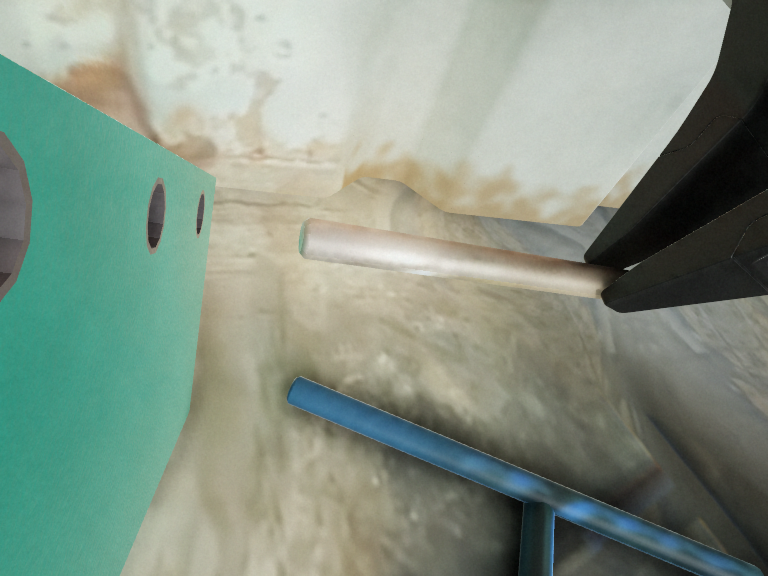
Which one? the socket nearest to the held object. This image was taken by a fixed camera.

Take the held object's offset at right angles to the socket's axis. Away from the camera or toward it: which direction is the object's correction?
Toward the camera.
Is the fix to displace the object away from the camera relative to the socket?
No
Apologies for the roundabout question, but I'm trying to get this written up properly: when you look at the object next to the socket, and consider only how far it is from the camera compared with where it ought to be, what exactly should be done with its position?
Move it closer to the camera
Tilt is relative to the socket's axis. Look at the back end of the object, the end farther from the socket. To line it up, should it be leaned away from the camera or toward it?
Toward it
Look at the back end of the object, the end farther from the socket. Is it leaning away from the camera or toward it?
Away
